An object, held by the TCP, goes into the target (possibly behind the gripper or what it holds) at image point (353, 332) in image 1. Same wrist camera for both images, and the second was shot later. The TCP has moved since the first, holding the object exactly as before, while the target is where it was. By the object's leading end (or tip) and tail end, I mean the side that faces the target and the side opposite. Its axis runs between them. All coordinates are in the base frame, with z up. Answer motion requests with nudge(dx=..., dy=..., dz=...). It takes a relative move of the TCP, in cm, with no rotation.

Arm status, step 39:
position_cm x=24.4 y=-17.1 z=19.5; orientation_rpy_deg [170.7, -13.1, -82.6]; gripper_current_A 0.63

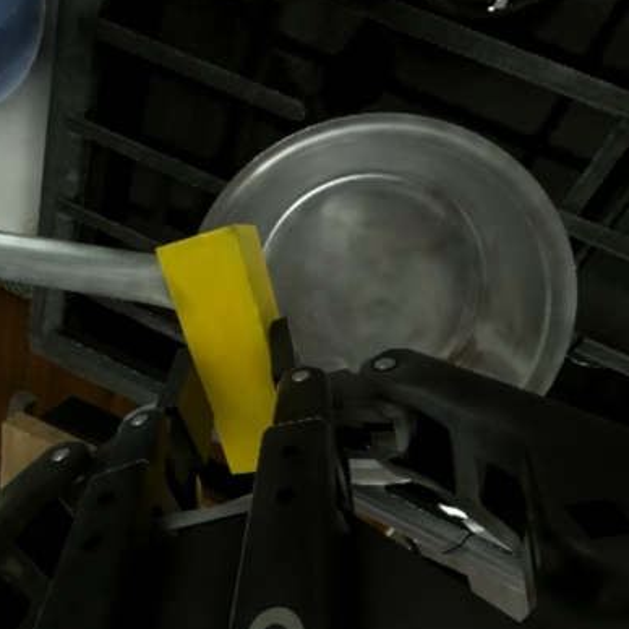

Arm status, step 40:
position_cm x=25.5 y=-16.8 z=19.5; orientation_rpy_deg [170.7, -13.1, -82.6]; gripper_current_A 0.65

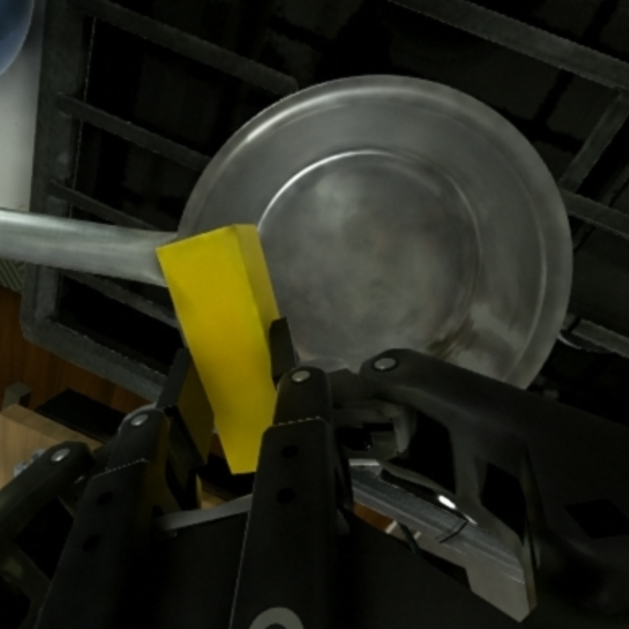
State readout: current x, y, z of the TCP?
x=25.5 y=-16.8 z=19.5
